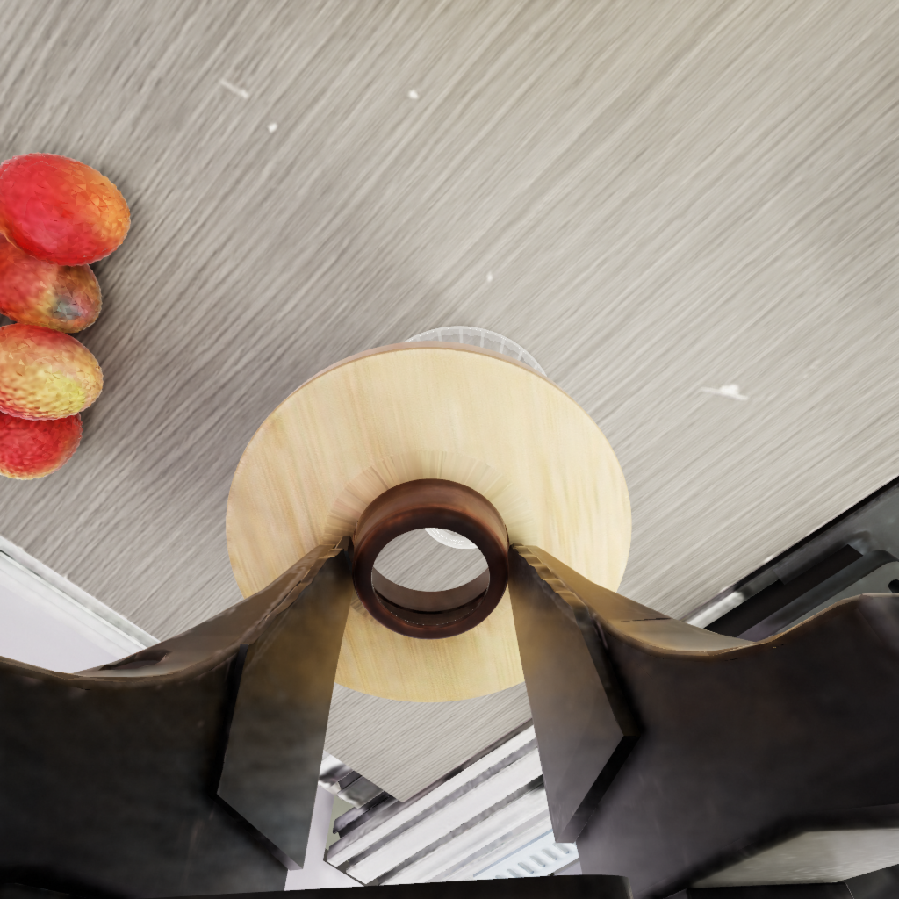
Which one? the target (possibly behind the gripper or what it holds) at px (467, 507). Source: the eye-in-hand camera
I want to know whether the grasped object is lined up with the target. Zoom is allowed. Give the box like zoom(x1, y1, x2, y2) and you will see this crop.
zoom(140, 200, 660, 720)
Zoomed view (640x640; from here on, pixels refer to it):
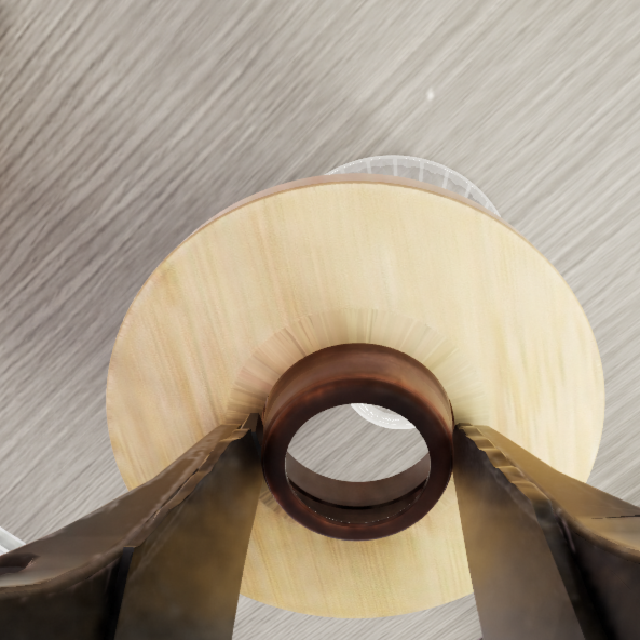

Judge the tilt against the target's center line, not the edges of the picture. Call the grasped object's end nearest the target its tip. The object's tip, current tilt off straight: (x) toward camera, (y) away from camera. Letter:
y

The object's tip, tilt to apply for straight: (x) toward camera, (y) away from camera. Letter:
x

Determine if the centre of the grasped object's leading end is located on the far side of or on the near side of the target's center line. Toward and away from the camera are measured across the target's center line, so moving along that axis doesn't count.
Far side

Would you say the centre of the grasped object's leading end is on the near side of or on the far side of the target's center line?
Far side
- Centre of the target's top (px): [402, 379]
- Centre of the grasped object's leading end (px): [358, 406]
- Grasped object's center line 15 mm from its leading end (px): [358, 437]
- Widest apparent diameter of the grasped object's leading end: 465 px
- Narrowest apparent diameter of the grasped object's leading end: 410 px
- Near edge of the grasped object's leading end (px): [345, 172]
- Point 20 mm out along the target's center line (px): [406, 418]
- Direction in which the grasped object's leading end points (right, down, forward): [-0.03, -0.35, 0.94]
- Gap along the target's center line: 8.7 mm
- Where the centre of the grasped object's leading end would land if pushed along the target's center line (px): [359, 389]
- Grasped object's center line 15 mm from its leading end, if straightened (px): [357, 438]
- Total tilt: 1.6 degrees
